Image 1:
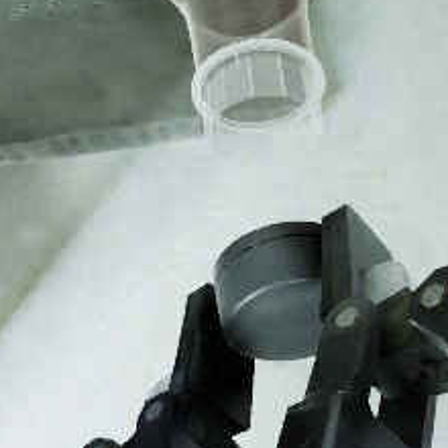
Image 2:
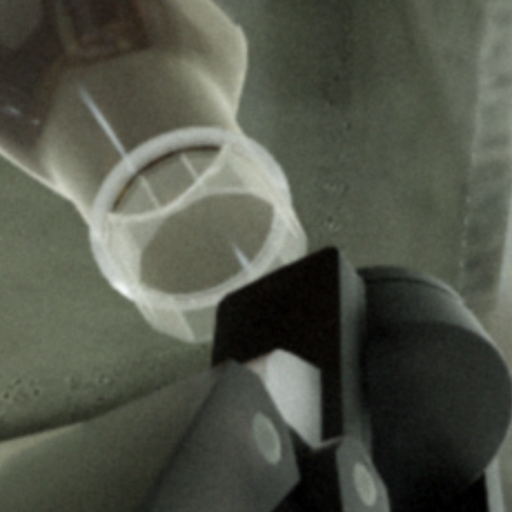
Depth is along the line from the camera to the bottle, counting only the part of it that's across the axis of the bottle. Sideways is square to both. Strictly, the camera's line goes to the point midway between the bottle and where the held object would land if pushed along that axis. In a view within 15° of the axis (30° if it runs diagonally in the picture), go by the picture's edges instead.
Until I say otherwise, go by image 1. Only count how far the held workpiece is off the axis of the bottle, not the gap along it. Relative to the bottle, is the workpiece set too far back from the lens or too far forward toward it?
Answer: Too far back from the lens, 11 mm.
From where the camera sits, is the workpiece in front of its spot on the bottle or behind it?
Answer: behind
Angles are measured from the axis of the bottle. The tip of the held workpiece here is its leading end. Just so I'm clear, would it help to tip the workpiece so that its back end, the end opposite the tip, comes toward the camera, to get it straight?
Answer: No
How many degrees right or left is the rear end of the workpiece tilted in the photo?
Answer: 4° right.
